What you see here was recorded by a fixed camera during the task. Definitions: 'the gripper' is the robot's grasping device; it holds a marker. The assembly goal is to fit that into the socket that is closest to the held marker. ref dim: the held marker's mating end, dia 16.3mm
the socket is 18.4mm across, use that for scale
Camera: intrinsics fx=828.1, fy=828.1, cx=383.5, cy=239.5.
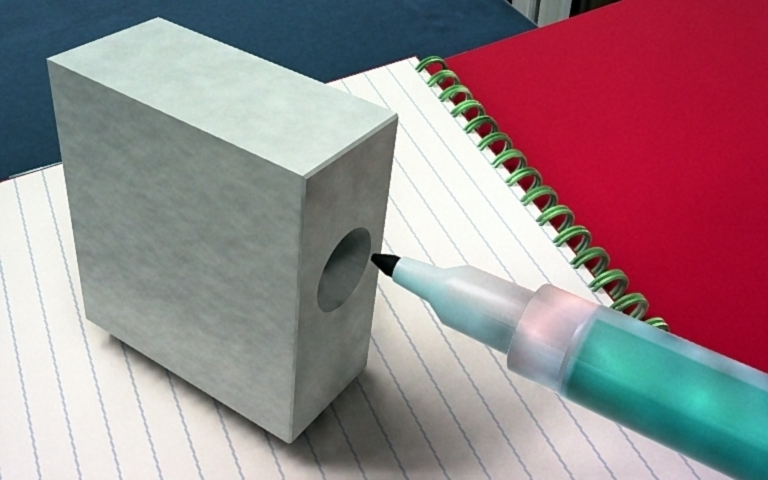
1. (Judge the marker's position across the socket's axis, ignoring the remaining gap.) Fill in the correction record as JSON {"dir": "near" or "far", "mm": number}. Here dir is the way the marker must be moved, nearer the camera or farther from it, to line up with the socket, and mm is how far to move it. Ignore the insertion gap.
{"dir": "far", "mm": 7}
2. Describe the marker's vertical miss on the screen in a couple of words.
Too far up
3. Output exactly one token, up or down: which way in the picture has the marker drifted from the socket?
up
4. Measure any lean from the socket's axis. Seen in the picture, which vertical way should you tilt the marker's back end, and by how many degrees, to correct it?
Down, 2°
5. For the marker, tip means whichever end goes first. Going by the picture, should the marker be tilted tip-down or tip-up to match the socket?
tip-up
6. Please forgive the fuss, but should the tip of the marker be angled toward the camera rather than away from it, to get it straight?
Yes
